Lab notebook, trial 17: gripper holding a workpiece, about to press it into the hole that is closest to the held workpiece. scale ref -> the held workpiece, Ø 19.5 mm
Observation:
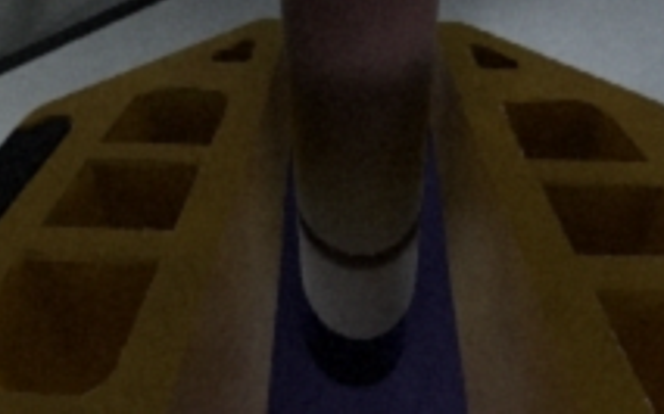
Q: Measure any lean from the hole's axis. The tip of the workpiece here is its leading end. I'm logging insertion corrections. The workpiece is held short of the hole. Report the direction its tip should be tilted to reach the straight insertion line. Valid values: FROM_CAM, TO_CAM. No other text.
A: TO_CAM
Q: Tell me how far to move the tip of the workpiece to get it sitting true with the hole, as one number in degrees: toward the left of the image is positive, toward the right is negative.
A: 4.4°
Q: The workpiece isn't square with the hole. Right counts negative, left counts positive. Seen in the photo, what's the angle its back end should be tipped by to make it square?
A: -4.4°
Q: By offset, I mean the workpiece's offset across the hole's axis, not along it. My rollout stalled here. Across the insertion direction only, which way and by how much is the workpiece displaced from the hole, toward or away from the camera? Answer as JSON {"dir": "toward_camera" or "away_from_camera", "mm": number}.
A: {"dir": "toward_camera", "mm": 2.1}
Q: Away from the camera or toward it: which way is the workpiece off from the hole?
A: toward
